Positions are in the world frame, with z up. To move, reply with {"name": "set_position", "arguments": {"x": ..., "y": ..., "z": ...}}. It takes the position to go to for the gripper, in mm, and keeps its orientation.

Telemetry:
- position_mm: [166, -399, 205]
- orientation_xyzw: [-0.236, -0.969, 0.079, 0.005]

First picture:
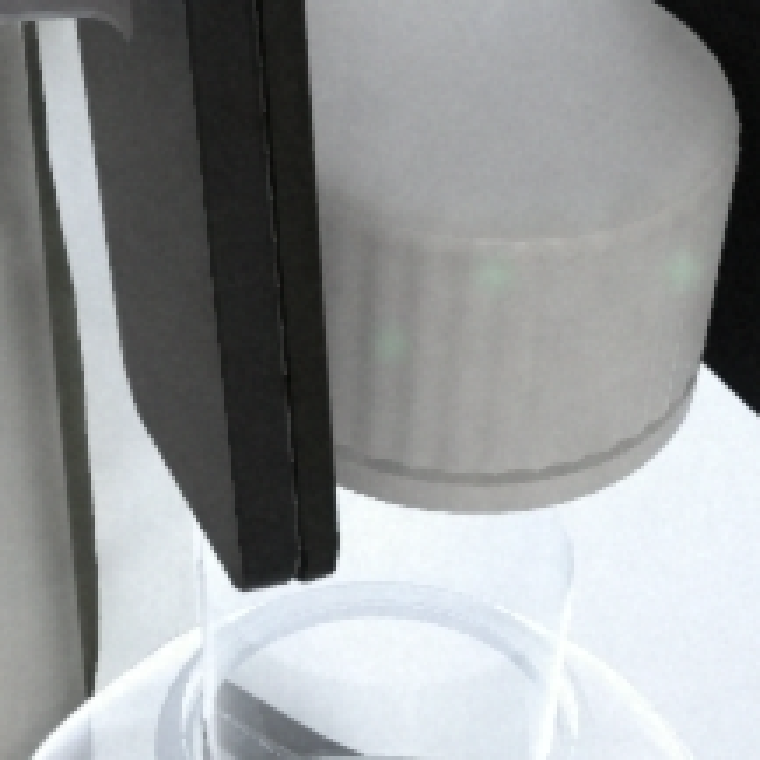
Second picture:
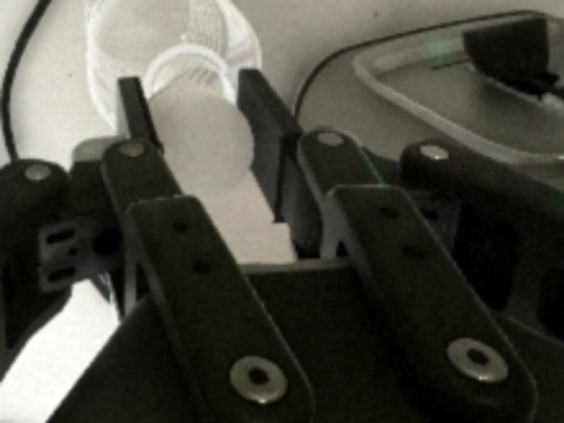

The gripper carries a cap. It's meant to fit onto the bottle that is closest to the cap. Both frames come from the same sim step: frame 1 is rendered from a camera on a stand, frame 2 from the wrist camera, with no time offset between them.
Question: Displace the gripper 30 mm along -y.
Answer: {"name": "set_position", "arguments": {"x": 166, "y": -429, "z": 205}}
